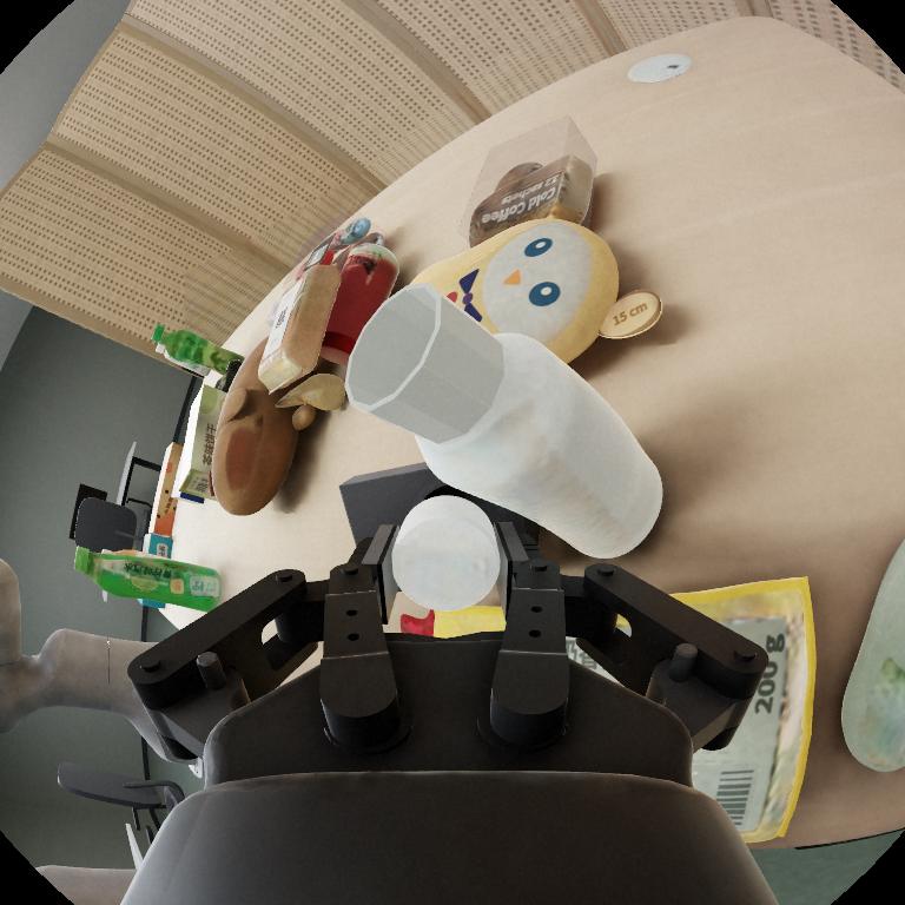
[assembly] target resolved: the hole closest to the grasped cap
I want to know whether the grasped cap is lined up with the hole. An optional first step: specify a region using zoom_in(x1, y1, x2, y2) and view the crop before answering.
zoom_in(370, 430, 570, 630)
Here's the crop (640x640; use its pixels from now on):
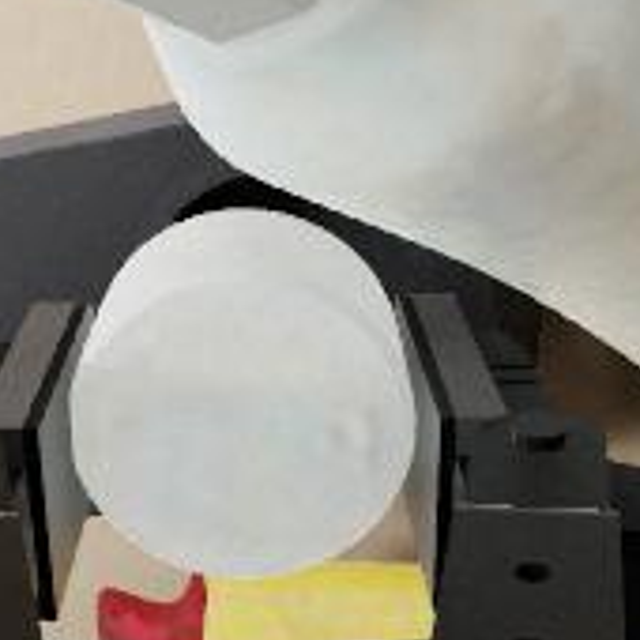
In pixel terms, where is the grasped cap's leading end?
(246, 351)
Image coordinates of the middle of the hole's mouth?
(278, 306)
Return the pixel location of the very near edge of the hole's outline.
(320, 180)
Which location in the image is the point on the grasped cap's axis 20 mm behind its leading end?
(241, 419)
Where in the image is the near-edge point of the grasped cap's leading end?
(292, 212)
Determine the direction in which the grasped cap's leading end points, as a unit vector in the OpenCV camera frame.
[0.02, -0.17, 0.99]
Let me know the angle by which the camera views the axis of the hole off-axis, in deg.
21°
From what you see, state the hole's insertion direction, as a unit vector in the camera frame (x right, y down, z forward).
[0.12, -0.16, 0.98]
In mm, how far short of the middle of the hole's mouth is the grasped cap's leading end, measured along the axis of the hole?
22.9 mm
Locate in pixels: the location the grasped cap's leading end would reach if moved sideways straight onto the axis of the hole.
(258, 367)
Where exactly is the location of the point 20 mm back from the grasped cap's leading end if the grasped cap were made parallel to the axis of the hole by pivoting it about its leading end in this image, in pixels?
(223, 417)
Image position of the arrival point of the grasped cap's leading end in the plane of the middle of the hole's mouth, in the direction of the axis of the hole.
(268, 290)
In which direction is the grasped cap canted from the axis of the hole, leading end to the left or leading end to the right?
left
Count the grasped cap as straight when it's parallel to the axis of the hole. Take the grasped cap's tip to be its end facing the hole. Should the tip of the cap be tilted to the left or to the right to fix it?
The tip should be tilted to the right.
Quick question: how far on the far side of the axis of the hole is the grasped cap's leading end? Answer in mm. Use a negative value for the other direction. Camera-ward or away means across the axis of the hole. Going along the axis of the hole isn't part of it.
-1.7
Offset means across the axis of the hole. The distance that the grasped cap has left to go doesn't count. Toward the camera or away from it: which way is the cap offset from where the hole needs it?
Toward
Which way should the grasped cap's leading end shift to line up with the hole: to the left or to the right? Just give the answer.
right
